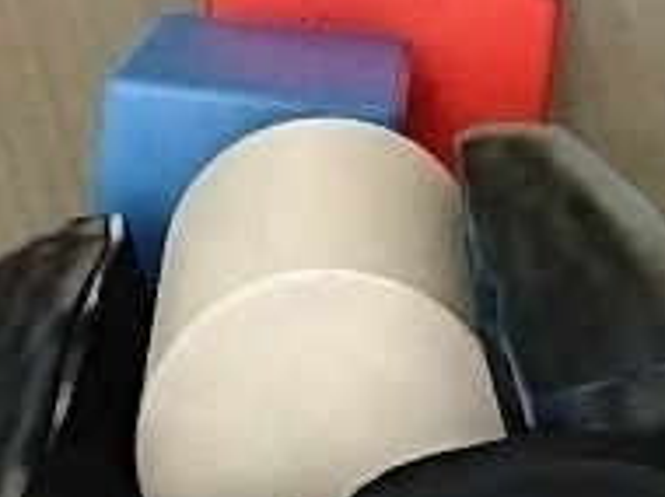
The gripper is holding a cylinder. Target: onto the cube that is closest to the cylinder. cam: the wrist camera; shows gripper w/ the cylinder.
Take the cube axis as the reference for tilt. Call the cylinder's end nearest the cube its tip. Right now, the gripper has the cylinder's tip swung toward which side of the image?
Left
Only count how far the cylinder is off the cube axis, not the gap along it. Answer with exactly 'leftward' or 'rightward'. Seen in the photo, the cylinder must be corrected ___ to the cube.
leftward
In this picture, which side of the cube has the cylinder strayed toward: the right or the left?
It has strayed toward the right.
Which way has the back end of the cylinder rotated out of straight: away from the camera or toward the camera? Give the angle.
Away from the camera, 6°
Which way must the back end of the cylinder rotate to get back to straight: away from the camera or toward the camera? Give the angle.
Toward the camera, 6°
